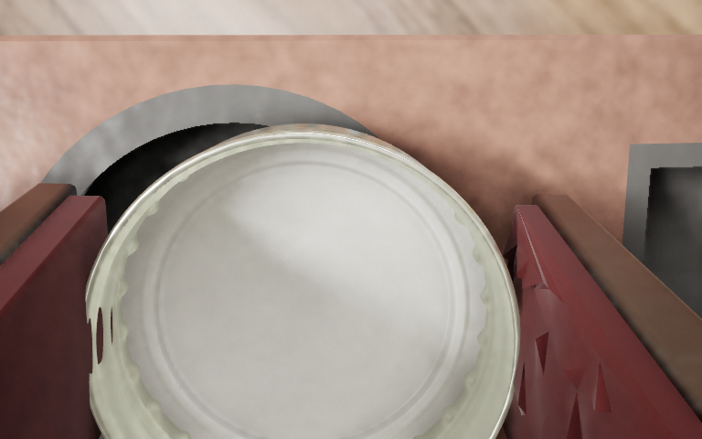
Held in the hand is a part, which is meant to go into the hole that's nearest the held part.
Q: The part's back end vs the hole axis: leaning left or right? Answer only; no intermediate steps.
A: Left
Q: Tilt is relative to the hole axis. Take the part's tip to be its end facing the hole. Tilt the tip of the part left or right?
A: Left
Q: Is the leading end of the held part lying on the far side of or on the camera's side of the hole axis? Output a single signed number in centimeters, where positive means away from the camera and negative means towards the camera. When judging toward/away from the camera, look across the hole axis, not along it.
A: 0.0
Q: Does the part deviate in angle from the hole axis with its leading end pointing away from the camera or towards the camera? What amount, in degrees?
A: 2° away
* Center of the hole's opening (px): [236, 308]
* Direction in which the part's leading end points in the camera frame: [-0.03, -0.20, 0.98]
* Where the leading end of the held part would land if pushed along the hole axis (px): [302, 294]
